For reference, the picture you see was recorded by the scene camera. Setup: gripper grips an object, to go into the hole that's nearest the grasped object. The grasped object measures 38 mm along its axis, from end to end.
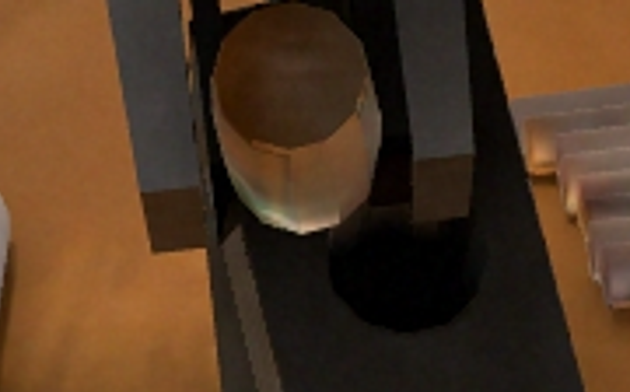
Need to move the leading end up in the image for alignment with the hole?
no
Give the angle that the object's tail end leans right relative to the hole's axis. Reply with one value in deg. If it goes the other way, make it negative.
-2
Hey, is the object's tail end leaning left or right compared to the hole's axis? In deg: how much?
left, 2°
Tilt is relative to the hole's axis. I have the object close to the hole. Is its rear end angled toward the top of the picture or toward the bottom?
Bottom
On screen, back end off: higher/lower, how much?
Lower, 7°
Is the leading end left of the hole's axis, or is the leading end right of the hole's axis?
left
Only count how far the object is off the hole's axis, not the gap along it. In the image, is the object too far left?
Yes
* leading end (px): (303, 162)
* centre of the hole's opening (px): (406, 251)
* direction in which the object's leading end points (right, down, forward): [0.02, 0.01, 1.00]
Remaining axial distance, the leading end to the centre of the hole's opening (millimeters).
Hard to tell from nearly end-on: about 7 to 34 mm. A side view would help.
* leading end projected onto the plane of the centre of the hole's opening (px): (298, 234)
